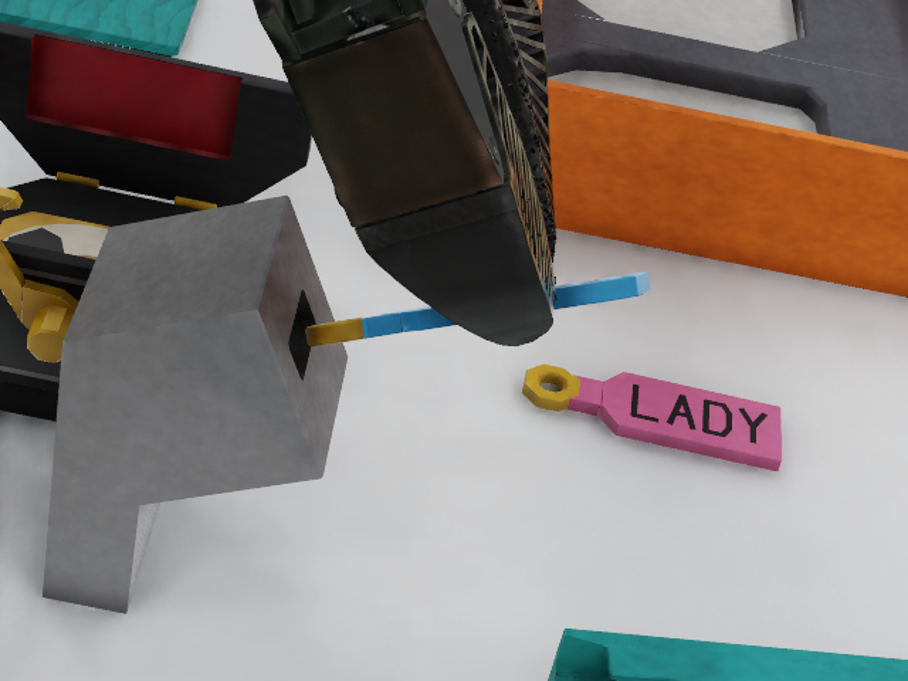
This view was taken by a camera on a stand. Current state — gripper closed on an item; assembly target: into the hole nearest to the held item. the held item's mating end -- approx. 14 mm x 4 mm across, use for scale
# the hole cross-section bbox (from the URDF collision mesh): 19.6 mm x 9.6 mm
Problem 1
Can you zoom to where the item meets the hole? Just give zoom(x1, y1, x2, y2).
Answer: zoom(290, 210, 510, 430)
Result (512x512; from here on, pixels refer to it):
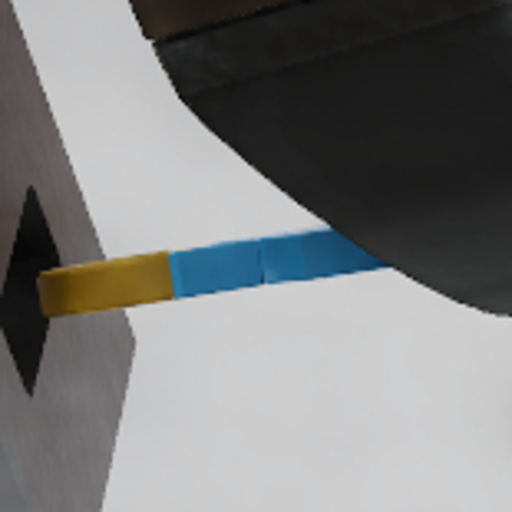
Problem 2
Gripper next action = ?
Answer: Twist the item 33.3° counterclockwise, as seen from its rear end. Then guide it straight in.
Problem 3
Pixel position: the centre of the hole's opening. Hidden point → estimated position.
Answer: (30,289)
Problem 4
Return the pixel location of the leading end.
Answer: (48,294)
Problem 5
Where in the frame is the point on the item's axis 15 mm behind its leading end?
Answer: (217,267)
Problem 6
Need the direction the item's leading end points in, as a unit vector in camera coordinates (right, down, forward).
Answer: [-0.97, 0.15, 0.21]
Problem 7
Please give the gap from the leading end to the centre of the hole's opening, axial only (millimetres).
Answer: 2
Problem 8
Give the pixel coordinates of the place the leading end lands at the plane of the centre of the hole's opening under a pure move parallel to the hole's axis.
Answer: (31,296)
